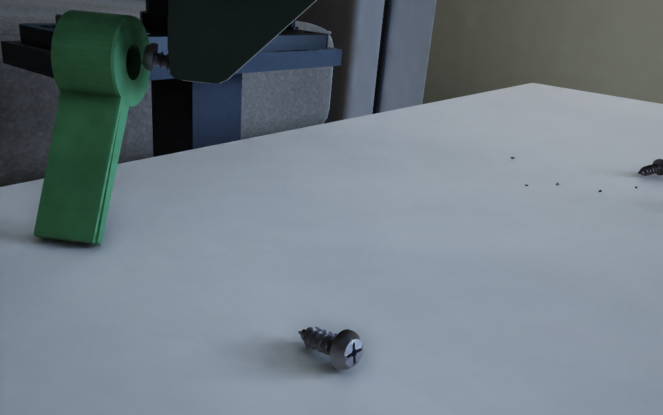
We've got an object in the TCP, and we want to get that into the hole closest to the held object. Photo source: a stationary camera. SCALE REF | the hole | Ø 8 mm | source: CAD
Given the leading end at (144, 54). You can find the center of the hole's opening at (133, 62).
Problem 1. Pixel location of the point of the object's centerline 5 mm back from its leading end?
(166, 61)
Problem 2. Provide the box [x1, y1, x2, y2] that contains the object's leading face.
[140, 40, 148, 68]
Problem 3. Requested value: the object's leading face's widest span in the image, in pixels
28
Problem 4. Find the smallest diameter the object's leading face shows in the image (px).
4
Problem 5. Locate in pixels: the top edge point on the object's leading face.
(147, 40)
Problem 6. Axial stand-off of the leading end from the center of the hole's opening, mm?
3.2 mm
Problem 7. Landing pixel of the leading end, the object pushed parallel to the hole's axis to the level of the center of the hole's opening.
(130, 53)
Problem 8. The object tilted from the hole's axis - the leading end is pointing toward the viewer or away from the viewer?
toward
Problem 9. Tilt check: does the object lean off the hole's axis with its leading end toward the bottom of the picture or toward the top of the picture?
up
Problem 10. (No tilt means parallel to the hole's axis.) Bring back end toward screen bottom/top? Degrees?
Toward screen top, 11°
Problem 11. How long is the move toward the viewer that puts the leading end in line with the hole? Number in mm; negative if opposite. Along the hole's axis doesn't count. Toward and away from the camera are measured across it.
-1.9
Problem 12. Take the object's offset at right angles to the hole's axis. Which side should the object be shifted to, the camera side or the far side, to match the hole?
The far side, 1.9 mm.
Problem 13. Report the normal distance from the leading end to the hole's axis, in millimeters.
2.7
